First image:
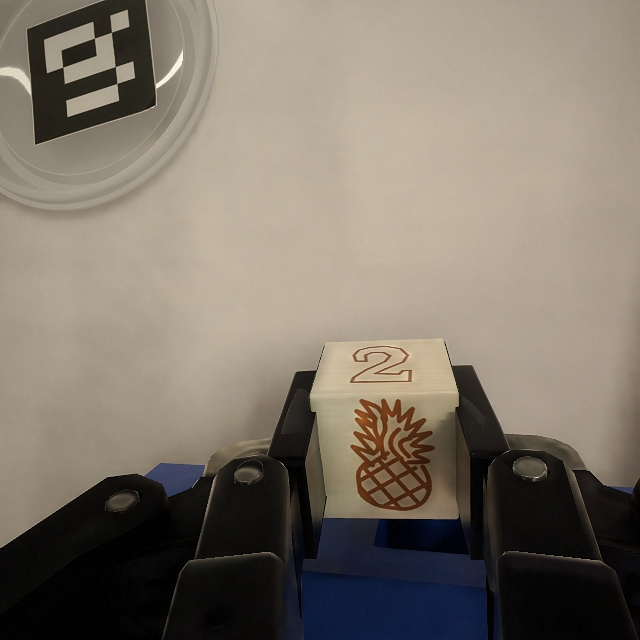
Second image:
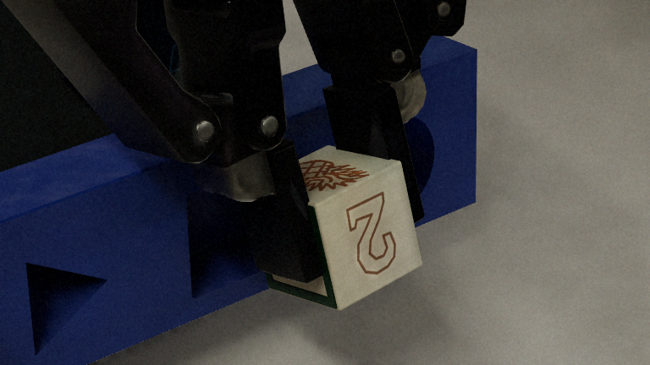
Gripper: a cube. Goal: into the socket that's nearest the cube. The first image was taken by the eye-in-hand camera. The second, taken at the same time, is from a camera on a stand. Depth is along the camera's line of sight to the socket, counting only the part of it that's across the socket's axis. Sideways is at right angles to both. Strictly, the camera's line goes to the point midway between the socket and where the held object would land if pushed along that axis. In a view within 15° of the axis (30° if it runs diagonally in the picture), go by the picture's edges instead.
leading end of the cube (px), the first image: [388, 477]
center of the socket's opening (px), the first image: [443, 516]
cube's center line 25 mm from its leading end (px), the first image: [383, 382]
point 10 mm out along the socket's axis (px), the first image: [442, 477]
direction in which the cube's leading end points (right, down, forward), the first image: [0.08, 0.95, 0.31]
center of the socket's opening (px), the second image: [235, 229]
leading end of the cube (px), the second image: [298, 216]
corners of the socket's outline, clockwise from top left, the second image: [185, 195], [278, 160], [282, 262], [192, 299]
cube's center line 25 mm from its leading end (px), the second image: [359, 232]
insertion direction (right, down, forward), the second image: [-0.64, -0.32, 0.70]
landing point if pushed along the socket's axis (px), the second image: [272, 202]
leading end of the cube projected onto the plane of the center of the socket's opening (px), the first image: [389, 520]

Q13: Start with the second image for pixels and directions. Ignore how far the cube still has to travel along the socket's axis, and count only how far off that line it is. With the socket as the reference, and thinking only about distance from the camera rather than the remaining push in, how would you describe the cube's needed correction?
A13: Closer to the camera

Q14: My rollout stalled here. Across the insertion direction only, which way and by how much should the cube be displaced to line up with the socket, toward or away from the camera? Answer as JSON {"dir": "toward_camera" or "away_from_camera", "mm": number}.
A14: {"dir": "toward_camera", "mm": 7.3}

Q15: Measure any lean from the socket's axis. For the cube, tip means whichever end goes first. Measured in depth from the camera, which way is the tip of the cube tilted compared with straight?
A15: Away from the camera

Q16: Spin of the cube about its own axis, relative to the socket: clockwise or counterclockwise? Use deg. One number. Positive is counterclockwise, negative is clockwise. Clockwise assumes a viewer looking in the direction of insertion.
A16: +5

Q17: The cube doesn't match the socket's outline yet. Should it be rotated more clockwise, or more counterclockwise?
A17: It should be rotated more clockwise.

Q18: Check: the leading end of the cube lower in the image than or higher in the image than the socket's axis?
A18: higher

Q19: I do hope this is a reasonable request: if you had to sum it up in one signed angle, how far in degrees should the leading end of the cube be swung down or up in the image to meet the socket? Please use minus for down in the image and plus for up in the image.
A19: +8°

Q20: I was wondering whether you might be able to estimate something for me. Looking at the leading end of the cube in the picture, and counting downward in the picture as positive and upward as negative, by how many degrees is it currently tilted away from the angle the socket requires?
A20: +8°

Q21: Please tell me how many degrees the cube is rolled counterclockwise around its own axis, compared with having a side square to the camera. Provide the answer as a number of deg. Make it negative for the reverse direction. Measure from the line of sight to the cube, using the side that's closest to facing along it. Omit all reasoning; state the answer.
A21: +35

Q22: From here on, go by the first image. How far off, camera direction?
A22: 3.0 mm too close to the camera.

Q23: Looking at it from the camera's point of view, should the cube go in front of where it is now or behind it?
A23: behind
